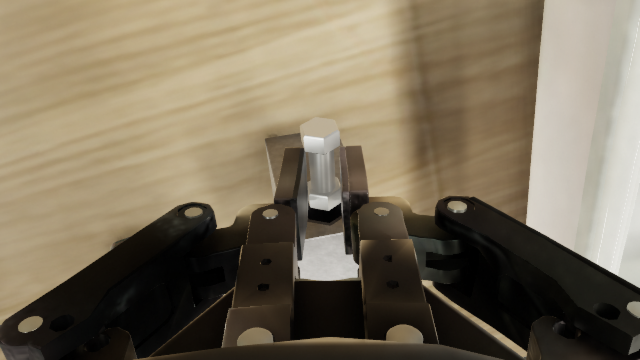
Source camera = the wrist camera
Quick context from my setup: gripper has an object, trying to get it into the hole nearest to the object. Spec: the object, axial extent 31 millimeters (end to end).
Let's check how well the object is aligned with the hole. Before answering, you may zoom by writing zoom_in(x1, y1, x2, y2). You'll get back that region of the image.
zoom_in(220, 60, 430, 270)
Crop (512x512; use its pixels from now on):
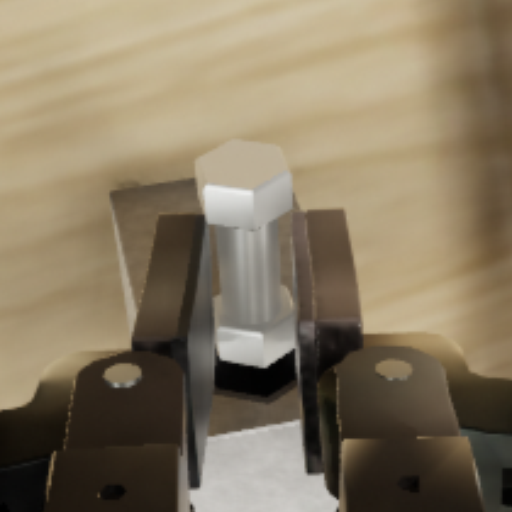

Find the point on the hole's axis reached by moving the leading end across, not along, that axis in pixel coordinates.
(252, 312)

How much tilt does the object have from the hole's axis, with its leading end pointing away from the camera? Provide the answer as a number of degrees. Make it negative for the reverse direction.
1

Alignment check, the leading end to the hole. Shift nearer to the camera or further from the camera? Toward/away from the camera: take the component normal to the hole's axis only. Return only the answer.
further

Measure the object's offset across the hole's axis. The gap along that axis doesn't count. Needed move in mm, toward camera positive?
-7 mm

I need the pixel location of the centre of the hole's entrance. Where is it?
(256, 363)

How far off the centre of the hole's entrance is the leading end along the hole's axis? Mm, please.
10 mm

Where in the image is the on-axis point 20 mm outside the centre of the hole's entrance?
(248, 260)

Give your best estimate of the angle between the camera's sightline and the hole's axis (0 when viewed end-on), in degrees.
49°

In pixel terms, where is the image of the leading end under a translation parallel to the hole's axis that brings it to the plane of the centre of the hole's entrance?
(259, 392)

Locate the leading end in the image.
(255, 340)

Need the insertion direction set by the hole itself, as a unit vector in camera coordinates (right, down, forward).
[0.06, 0.79, 0.62]
